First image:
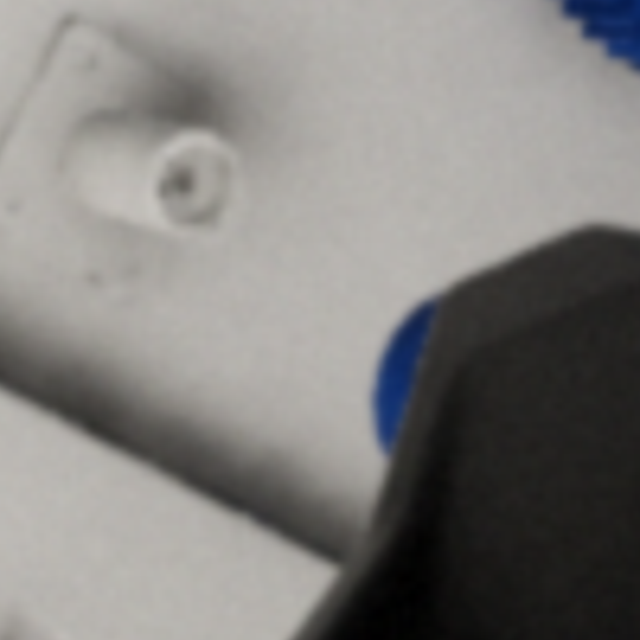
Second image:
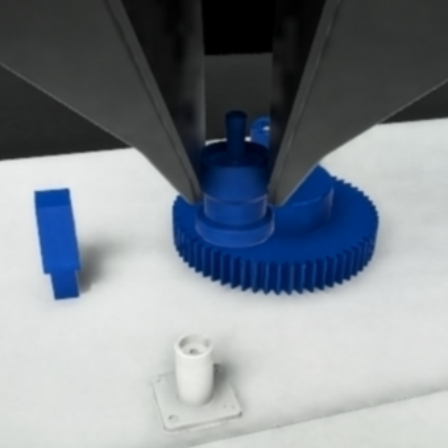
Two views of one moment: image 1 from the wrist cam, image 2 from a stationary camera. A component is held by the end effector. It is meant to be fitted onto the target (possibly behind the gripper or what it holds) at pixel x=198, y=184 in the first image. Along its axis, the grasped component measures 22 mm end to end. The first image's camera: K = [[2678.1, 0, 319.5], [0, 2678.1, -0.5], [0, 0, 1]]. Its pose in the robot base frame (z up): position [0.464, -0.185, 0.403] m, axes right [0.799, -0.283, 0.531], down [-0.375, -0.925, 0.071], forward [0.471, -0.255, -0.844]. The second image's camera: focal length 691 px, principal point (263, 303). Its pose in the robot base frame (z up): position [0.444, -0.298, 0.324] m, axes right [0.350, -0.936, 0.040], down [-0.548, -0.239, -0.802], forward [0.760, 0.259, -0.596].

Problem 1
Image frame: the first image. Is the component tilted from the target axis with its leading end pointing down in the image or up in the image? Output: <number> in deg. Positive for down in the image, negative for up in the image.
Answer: +1.8
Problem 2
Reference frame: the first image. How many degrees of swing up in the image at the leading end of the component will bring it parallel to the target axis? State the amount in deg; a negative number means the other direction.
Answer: +1.8
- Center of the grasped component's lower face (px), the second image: (234, 229)
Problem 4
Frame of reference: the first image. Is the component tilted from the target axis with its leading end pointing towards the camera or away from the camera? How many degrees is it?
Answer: 0.7° towards
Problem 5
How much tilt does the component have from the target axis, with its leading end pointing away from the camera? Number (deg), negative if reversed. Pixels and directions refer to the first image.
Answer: -0.7
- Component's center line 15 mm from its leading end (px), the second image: (235, 151)
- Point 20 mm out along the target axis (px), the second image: (191, 267)
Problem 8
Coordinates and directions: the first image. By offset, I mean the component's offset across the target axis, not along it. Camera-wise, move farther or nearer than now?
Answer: Nearer
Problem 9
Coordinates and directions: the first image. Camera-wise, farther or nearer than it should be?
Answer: Farther
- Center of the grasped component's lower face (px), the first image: (456, 391)
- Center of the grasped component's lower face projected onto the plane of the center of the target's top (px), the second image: (232, 361)
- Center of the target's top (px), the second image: (193, 344)
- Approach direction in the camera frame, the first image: [-0.53, -0.07, 0.84]
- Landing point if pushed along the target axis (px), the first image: (216, 309)
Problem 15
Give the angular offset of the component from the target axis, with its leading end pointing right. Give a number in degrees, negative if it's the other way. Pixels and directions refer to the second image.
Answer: +0.2
